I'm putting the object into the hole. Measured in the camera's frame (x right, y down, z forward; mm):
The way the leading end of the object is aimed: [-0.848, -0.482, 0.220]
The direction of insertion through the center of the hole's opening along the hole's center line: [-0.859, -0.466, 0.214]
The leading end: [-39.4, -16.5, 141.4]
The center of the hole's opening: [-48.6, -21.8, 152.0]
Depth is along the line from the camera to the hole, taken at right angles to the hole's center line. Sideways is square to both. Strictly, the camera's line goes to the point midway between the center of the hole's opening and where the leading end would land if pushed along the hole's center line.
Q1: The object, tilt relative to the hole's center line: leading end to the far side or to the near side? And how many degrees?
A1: 0°

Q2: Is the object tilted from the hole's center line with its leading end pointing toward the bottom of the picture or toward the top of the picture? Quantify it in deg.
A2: Up, 1°

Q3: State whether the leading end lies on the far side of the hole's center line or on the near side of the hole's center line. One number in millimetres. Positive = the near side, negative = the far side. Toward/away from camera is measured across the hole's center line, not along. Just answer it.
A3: 8.1
